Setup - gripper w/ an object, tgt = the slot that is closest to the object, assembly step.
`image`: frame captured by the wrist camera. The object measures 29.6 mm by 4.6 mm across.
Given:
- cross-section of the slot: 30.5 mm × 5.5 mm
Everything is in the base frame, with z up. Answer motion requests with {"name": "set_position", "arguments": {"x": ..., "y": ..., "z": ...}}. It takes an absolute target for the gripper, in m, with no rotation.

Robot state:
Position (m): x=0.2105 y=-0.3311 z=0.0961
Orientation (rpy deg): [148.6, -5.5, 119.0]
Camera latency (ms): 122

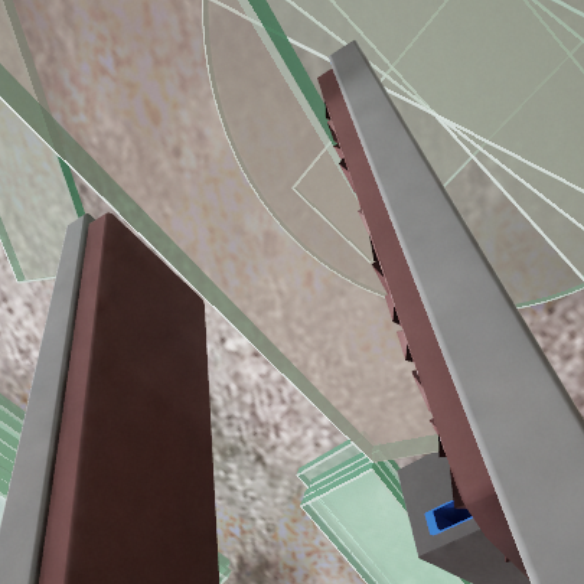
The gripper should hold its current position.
{"name": "set_position", "arguments": {"x": 0.2105, "y": -0.3311, "z": 0.0961}}
